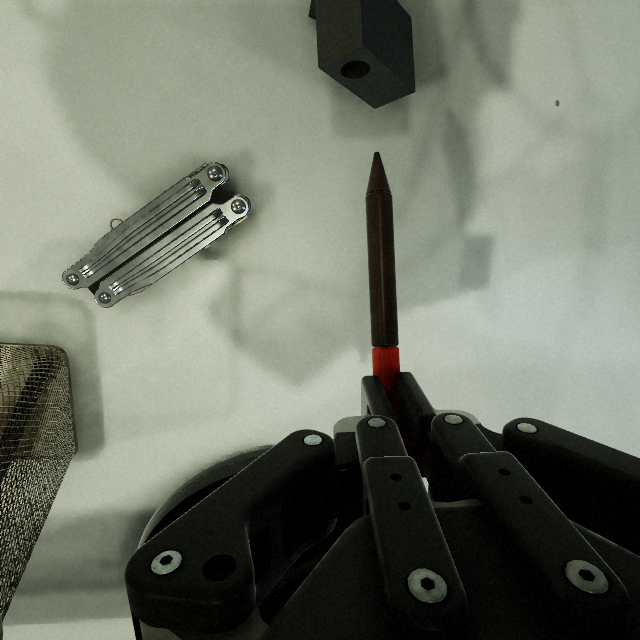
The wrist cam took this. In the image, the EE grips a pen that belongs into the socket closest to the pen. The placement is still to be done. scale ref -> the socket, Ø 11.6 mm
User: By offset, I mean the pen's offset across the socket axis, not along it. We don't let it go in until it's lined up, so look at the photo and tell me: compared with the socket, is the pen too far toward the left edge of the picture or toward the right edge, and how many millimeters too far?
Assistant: Toward the right edge, 6.6 mm
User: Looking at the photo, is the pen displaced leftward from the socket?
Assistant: No
